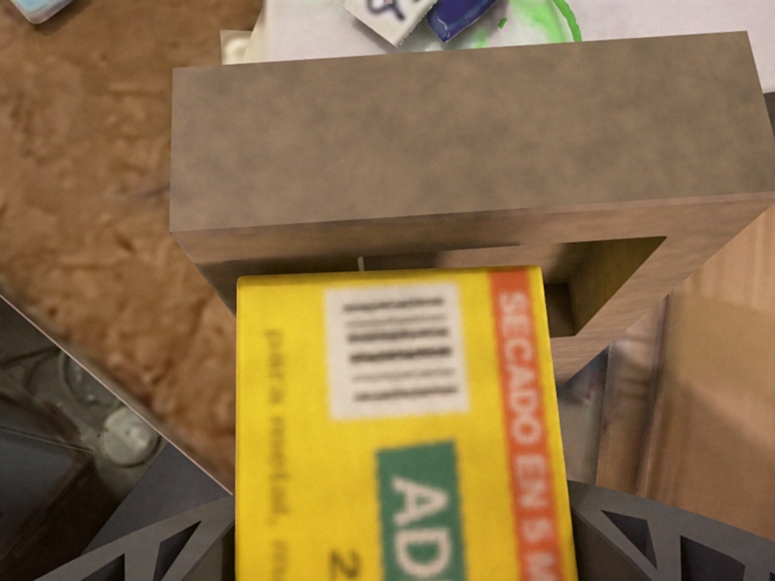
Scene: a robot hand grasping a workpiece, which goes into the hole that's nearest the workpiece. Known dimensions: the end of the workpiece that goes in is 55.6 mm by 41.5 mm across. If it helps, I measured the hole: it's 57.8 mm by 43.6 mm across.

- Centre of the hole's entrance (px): [489, 304]
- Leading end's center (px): [387, 318]
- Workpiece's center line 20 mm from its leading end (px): [396, 436]
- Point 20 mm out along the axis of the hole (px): [502, 418]
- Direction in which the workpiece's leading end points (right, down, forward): [-0.07, -0.95, 0.30]
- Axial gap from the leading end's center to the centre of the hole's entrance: 2.1 mm
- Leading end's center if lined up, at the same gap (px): [490, 316]
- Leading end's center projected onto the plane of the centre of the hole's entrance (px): [386, 306]
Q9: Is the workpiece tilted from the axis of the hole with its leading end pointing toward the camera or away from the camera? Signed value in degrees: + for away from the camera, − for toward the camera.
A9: 0
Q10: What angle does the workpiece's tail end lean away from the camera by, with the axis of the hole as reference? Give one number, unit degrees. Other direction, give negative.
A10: 0
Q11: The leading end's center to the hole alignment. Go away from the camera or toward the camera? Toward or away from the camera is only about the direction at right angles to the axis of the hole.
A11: Away
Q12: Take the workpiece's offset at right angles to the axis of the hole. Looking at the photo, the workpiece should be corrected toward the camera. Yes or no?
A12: No
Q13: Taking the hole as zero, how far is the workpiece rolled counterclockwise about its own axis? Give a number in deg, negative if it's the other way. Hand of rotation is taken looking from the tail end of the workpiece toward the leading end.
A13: -1
